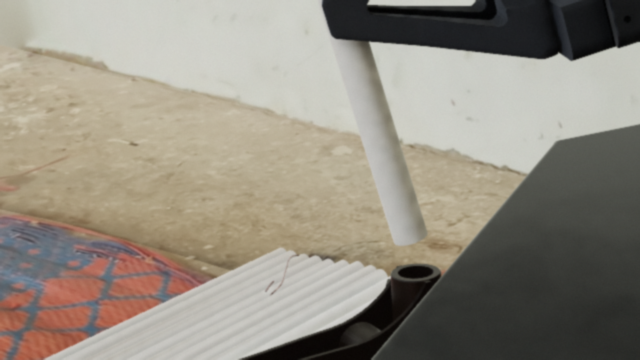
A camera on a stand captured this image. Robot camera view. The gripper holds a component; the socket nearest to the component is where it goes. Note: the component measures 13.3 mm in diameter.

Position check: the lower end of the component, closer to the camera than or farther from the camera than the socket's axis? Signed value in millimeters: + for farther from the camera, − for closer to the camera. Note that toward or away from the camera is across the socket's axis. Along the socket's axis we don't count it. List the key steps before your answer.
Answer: Lower end at (410, 237), socket at (415, 272)
Gap along the axis ≈ 13.0 mm
Pushed straight in, it lands at (412, 269)
Its miss has a component of 2.9 px farther from the camera
Scale that way ≈ 0.95 px/mm
Offset = 2.9 / 0.95 = 3.1 mm
=> 3.1

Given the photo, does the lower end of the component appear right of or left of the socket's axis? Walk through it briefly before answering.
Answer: Lower end at (410, 237), socket at (415, 272)
Gap along the axis ≈ 13.0 mm
Pushed straight in, it lands at (412, 269)
Its miss has a component of 2.7 px left
Scale that way ≈ 2.62 px/mm
Offset = 2.7 / 2.62 = 1.0 mm
=> left

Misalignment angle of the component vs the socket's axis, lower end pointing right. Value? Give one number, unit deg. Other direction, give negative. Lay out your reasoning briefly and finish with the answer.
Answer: Lower end at (410, 237)
50 mm back along its center line: (373, 117)
If it were straight, that would be at (402, 110)
The difference has a component of 29.6 px left
At about 2.71 px/mm, that's 29.6 / 2.71 = 10.9 mm
Its top leans asin(10.9 / 50) = 13° that way, so its lower end points right
=> 13

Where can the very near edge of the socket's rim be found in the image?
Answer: (416, 279)

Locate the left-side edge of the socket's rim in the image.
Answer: (397, 273)

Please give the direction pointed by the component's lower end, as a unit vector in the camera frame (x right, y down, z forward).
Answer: [0.30, 0.91, 0.30]

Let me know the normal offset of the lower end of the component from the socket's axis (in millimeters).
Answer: 3.2
